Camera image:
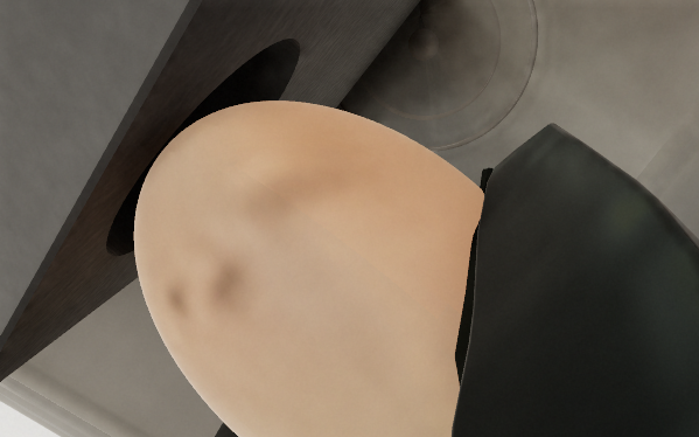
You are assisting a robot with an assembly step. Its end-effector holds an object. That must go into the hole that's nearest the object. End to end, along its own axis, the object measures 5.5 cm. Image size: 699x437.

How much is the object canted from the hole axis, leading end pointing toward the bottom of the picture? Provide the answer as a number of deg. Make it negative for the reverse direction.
0
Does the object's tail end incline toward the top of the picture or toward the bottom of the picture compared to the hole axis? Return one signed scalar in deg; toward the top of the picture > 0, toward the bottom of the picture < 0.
0
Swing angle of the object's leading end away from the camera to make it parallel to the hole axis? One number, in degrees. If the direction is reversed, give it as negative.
8
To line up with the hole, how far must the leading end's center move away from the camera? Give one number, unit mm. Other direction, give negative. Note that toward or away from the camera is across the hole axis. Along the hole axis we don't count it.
20
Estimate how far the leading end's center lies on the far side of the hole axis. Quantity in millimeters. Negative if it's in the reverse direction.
-20
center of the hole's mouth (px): (209, 151)
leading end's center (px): (168, 145)
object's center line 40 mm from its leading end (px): (448, 385)
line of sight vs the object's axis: 83°
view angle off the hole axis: 78°
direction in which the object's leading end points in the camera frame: [-0.72, -0.65, -0.23]
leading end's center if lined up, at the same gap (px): (215, 157)
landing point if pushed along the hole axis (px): (160, 138)
